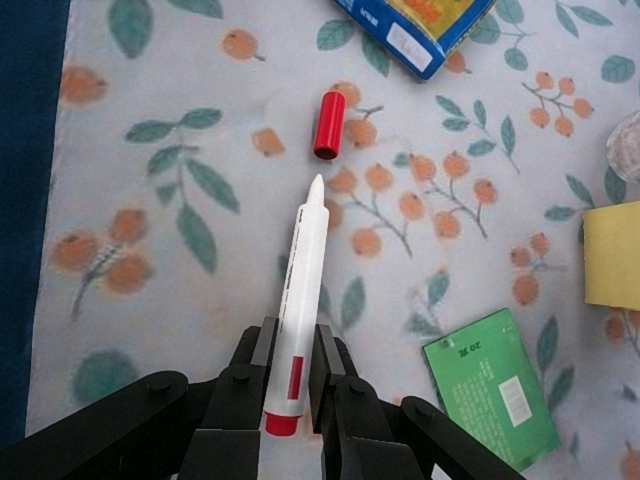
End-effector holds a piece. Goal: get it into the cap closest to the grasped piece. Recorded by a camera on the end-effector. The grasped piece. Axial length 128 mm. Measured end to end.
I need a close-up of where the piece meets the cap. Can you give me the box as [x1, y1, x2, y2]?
[280, 130, 380, 230]
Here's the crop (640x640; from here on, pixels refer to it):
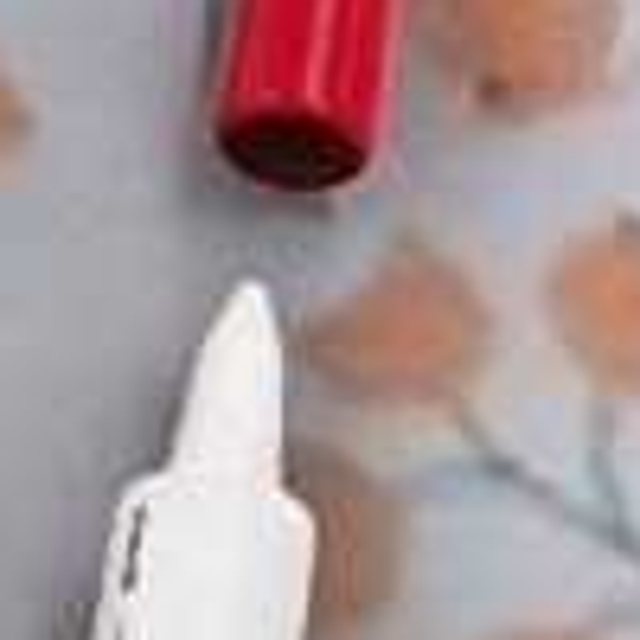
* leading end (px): (251, 291)
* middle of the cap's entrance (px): (290, 153)
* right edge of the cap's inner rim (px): (360, 166)
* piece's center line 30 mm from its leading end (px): (210, 559)
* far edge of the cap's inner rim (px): (284, 188)
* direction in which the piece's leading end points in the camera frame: [0.12, -0.91, 0.40]
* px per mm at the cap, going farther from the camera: 5.3
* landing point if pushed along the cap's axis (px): (272, 163)
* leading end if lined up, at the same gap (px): (269, 284)
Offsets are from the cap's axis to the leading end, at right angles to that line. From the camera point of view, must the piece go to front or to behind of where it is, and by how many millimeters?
To front, 2.4 mm
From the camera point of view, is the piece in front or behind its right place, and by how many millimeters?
Behind, 2.4 mm
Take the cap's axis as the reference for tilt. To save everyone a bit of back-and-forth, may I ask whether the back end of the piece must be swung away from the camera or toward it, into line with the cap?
Away
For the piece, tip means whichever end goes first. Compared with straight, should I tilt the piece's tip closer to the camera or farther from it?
Closer to the camera.
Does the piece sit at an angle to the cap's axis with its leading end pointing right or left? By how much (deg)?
left, 0.5 degrees
